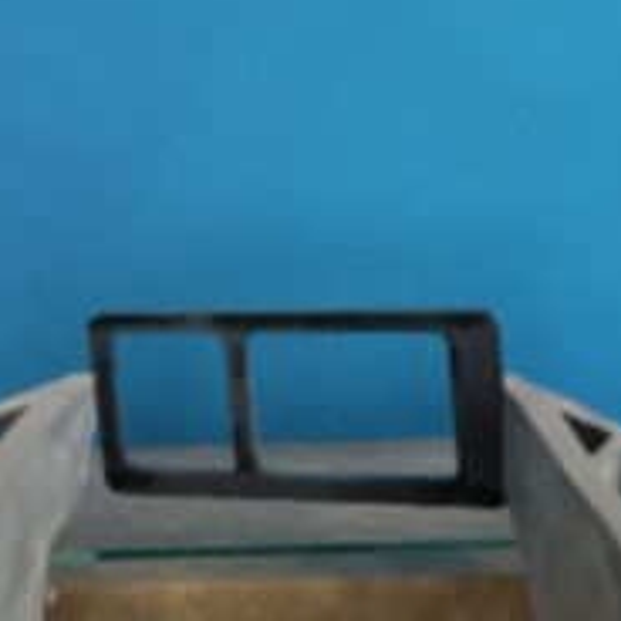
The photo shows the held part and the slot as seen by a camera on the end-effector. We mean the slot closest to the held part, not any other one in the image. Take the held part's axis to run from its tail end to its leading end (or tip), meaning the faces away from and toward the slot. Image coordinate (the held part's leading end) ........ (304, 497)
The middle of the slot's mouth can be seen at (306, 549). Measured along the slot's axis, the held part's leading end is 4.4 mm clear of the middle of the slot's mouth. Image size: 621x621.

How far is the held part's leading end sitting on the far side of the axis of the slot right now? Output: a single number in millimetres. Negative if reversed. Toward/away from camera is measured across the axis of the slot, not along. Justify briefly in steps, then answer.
Leading end at (304, 497), slot at (306, 549)
Gap along the axis ≈ 4.4 mm
Pushed straight in, it lands at (306, 558)
Its miss has a component of 9.2 px to the near side
Scale that way ≈ 3.56 px/mm
Offset = 9.2 / 3.56 = 2.6 mm
So: -2.6
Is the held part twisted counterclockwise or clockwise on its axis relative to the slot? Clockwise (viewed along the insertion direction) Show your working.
Across its leading end, its midline runs from (108, 490) to (511, 506)
Matched to the slot, that would run from (100, 505) to (509, 490)
So it's rolled about 11° clockwise
So: clockwise
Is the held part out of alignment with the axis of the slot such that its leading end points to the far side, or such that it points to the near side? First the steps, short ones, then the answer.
If it were straight, the held part would be seen about 77° from end-on
It's seen about 68° from end-on
Its tail end leans 77 - 68 = 9° to the near side, so its leading end points to the far side
So: far side
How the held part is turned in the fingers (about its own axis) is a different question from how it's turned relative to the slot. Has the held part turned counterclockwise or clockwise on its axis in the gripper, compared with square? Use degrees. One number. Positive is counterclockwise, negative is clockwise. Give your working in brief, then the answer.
Across its leading end, its midline runs from (108, 490) to (511, 506)
Square in the fingers, that would run from (101, 503) to (510, 492)
So it's rolled about 9° clockwise
So: -9
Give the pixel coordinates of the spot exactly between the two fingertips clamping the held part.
(292, 403)
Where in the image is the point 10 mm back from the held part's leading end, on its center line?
(298, 366)
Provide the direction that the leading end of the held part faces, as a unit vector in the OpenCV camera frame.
[0.05, 1.00, 0.06]
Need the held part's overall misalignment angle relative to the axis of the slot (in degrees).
10 deg
